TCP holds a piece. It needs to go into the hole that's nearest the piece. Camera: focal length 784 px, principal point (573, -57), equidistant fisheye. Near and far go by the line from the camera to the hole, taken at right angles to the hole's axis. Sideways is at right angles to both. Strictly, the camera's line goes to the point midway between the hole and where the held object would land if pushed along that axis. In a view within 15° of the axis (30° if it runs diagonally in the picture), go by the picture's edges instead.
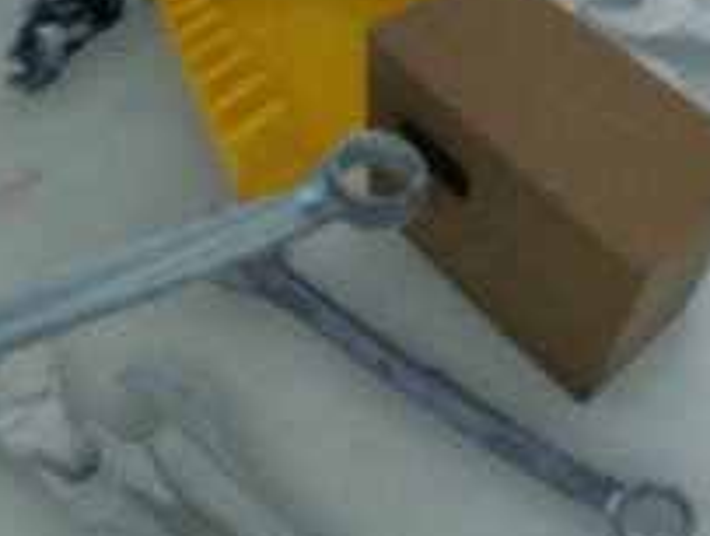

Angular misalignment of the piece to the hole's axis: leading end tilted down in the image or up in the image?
Down

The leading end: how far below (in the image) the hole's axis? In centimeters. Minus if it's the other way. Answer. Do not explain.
-0.05

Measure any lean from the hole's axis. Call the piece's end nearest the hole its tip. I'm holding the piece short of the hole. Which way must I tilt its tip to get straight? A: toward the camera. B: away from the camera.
A

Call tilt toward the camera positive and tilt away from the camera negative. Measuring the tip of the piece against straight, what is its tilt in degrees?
-5.3°
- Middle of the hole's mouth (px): (432, 157)
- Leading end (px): (416, 163)
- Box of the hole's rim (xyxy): [398, 108, 470, 205]
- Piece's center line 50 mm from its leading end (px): (154, 266)
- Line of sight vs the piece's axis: 60.8°
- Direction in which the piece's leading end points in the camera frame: [0.68, -0.18, 0.71]
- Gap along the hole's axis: 0.31 cm
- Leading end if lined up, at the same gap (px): (419, 165)
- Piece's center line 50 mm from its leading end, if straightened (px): (170, 306)
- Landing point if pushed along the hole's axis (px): (430, 155)
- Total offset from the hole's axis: 0.07 cm
